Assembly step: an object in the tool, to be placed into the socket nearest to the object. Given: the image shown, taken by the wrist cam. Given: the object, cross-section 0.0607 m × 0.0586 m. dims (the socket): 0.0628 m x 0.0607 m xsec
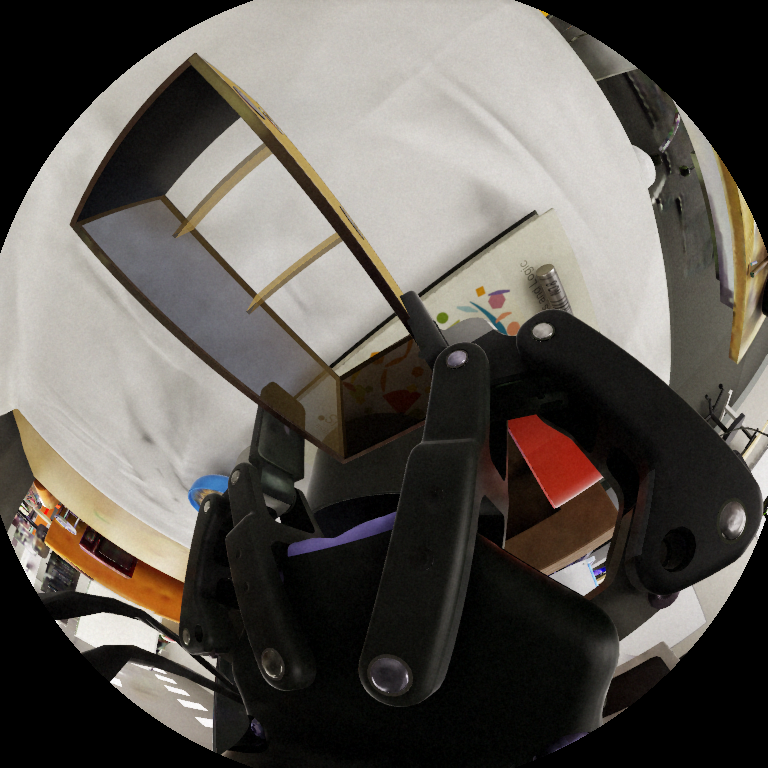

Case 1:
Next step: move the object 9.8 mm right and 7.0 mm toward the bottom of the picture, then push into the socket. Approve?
No. Tilt the object's back end 8° left and 9° toward the top of the picture, pivoting on its leading end. Then make that move, and guide it straight in.
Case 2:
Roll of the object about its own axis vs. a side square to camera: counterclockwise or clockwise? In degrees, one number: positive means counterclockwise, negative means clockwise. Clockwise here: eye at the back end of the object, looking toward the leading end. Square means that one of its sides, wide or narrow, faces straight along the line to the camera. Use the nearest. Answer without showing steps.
-19
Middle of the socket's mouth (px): (512, 499)
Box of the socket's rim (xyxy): [469, 452, 561, 548]
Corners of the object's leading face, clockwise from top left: (338, 381), (426, 329), (464, 404), (343, 464)
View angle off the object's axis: 50°
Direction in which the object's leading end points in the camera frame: [0.52, 0.58, 0.62]
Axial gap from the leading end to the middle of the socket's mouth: 146.7 mm
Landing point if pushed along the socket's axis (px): (499, 497)
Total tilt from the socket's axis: 12°
